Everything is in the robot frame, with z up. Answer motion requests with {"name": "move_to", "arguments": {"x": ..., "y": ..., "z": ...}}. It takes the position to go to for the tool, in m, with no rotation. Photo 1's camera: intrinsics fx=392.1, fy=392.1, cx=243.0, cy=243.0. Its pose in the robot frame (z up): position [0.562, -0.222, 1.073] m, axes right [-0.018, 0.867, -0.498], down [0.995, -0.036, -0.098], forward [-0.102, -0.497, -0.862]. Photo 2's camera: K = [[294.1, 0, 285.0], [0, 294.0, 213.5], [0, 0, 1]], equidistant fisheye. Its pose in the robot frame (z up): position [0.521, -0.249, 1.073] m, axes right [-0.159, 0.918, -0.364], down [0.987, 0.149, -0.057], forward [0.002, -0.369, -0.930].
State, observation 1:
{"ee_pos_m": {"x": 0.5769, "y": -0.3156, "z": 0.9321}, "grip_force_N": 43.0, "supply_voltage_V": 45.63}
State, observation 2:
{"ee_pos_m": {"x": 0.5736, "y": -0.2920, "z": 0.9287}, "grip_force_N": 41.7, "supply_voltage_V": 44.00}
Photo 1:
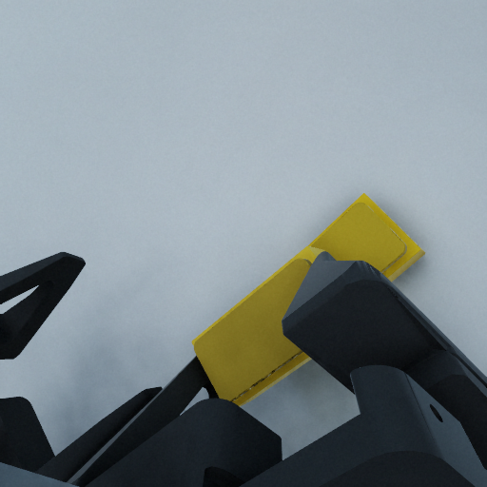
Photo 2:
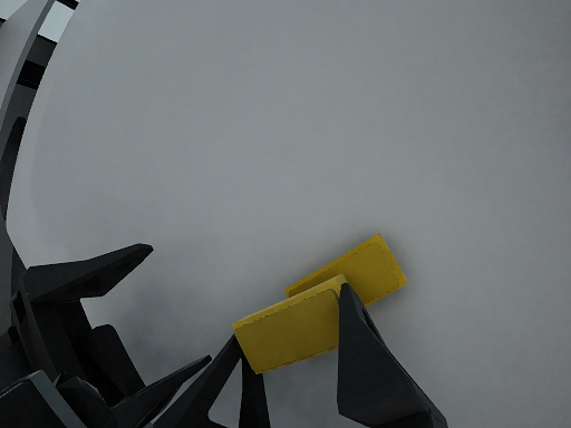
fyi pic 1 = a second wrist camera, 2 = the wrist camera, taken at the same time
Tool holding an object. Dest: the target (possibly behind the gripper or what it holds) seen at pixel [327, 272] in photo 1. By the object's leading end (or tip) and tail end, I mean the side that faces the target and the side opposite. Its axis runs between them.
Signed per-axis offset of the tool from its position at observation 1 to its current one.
{"x": -0.0033, "y": 0.0236, "z": -0.0034}
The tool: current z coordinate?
0.9287
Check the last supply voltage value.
44.00 V
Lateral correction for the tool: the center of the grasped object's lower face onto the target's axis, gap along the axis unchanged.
{"name": "move_to", "arguments": {"x": 0.5511, "y": -0.2753, "z": 0.9287}}
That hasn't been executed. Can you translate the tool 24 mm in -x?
{"name": "move_to", "arguments": {"x": 0.5496, "y": -0.2920, "z": 0.9287}}
